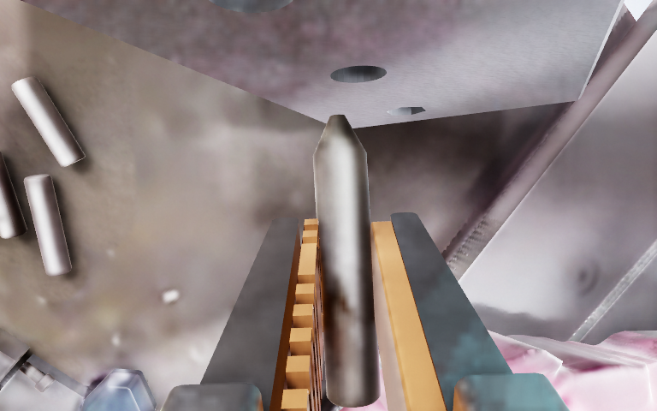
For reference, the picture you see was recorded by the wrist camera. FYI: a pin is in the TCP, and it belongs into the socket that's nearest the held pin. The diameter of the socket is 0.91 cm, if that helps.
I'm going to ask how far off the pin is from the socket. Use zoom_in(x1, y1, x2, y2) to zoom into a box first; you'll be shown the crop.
zoom_in(180, 50, 480, 350)
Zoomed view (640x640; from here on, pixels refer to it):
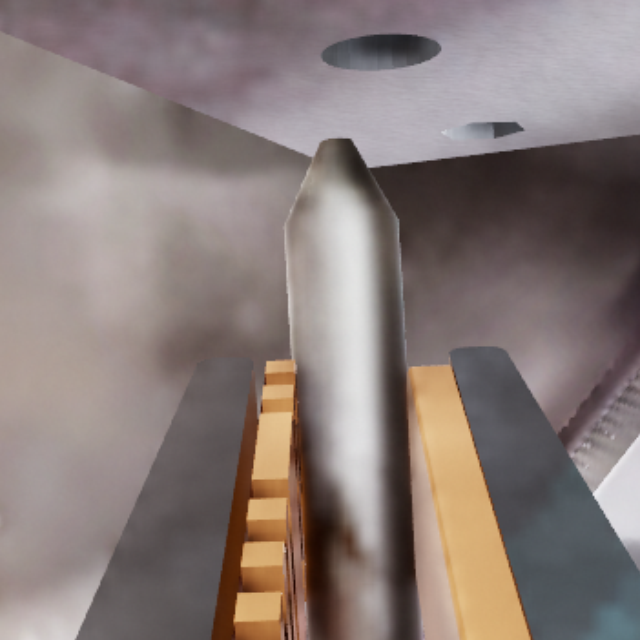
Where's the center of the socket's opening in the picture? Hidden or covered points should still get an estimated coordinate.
[380, 53]
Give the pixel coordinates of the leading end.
[336, 141]
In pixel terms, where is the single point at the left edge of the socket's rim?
[320, 56]
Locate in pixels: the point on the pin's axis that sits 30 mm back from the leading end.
[360, 550]
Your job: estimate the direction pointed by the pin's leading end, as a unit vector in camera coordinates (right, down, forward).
[-0.06, -1.00, 0.03]
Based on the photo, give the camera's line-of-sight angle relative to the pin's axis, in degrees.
77.2°
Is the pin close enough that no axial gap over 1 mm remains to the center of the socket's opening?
no
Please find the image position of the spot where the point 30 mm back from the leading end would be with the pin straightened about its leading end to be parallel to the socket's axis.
[354, 550]
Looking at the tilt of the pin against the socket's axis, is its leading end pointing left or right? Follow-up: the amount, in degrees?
left, 0.8°
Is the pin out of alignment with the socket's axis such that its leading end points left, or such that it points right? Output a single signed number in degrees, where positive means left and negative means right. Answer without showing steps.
+0.8
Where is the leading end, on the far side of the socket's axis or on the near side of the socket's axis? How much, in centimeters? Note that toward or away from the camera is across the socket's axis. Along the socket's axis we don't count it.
near side, 0.2 cm
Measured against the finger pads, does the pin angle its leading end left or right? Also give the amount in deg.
left, 0.9°
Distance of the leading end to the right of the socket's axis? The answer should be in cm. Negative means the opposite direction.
-0.4
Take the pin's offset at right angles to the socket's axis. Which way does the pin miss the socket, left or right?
left
